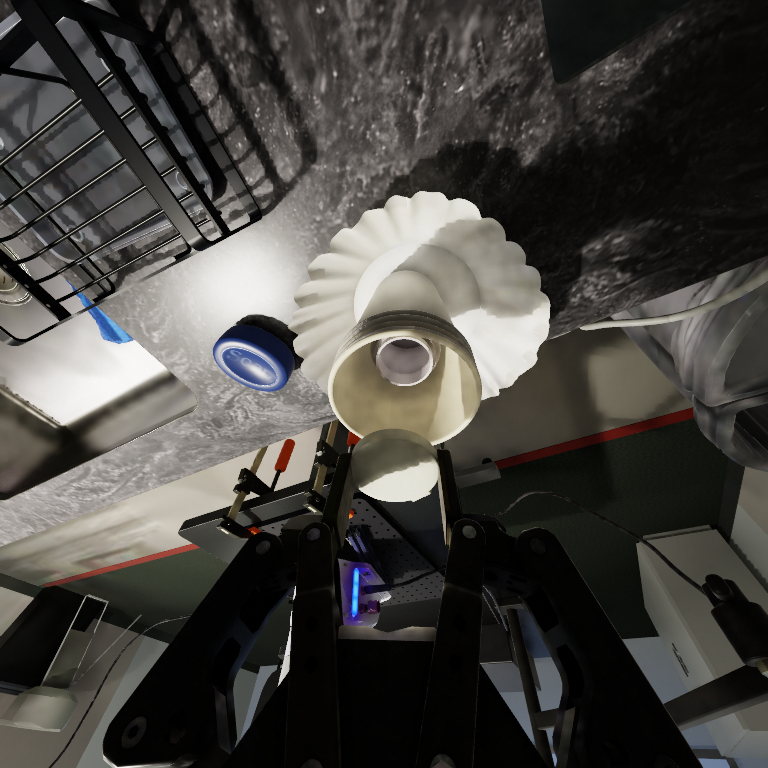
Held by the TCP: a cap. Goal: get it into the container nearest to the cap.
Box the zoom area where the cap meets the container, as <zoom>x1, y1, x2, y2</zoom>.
<zoom>210, 230, 490, 510</zoom>
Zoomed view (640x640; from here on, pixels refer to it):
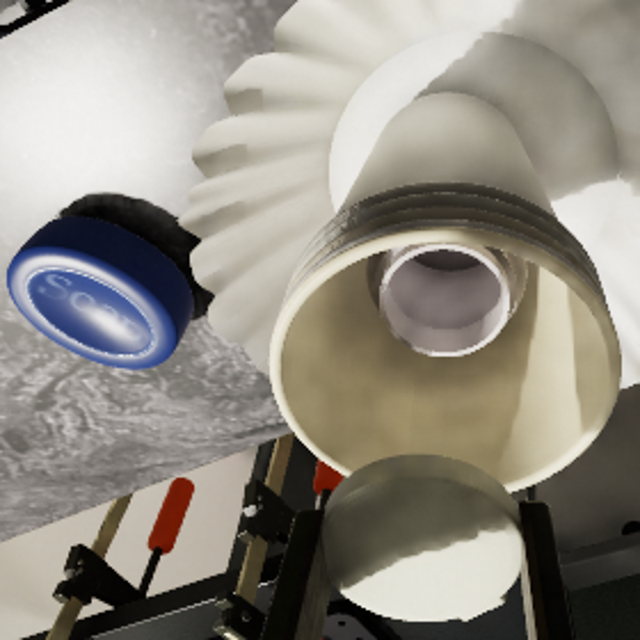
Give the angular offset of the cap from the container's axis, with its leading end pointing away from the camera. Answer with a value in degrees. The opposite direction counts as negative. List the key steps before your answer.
Leading end at (421, 529)
10 mm back along its center line: (420, 565)
If it were straight, that would be at (420, 568)
The difference has a component of 3.0 px nearer to the camera
At about 2.95 px/mm, that's 3.0 / 2.95 = 1.0 mm
Its tail end leans asin(1.0 / 10) = 6° that way, so its leading end points further from the camera
So: 6
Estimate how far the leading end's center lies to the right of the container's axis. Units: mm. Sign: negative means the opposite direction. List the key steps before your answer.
Leading end at (421, 529), container at (442, 385)
Gap along the axis ≈ 33.9 mm
Pushed straight in, it lands at (424, 422)
Its miss has a component of 16.7 px to the left
Scale that way ≈ 4.0 px/mm
Offset = 16.7 / 4.0 = 4.2 mm
So: -4.2
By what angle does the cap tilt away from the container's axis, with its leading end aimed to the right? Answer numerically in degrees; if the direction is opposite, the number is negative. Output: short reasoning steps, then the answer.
Leading end at (421, 529)
10 mm back along its center line: (420, 565)
If it were straight, that would be at (420, 568)
The difference has a component of 0.3 px to the right
At about 4.84 px/mm, that's 0.3 / 4.84 = 0.1 mm
Its tail end leans asin(0.1 / 10) = 1° that way, so its leading end points to the left
So: -1
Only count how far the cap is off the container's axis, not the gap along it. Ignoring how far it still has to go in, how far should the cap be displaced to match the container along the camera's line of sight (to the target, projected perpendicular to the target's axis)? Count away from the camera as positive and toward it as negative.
-12.5 mm
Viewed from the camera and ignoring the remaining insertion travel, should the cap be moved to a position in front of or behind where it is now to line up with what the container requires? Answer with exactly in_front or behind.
in_front
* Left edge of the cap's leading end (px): (322, 526)
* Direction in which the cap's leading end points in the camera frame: [0.05, -0.53, 0.85]
